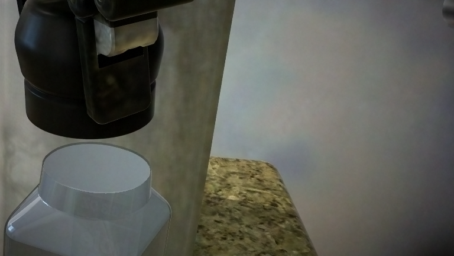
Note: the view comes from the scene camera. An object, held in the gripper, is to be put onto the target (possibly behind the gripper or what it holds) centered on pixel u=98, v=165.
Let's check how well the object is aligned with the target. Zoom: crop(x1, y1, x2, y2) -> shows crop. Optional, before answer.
crop(0, 6, 250, 256)
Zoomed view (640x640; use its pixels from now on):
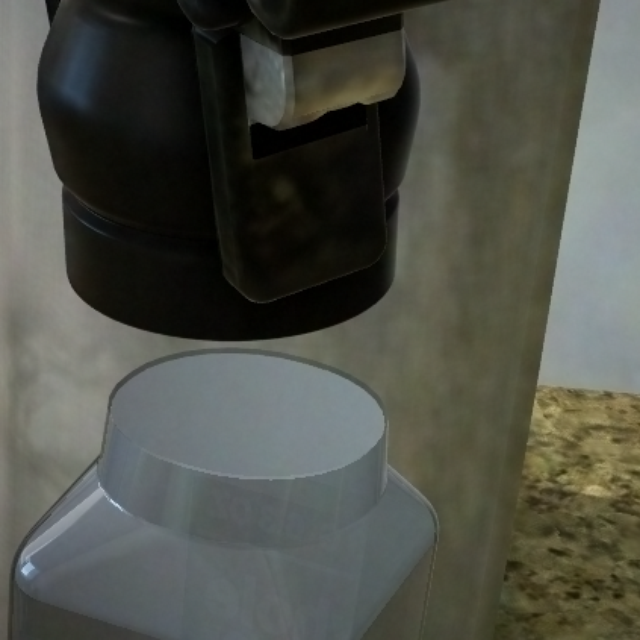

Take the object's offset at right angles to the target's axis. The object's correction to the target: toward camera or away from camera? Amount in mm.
Toward camera, 1 mm.

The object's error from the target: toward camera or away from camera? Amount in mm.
Away from camera, 1 mm.

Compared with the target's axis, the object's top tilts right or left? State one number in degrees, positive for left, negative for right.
4

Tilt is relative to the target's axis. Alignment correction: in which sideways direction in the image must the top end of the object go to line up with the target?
Right

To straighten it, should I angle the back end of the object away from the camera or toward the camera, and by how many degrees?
Away from the camera, 3 degrees

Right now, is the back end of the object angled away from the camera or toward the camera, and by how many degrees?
Toward the camera, 3 degrees
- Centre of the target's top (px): [251, 407]
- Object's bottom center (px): [234, 268]
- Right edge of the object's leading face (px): [396, 273]
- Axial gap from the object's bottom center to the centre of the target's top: 22 mm
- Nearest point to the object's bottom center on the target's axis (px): [264, 274]
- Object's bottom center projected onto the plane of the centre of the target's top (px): [222, 402]
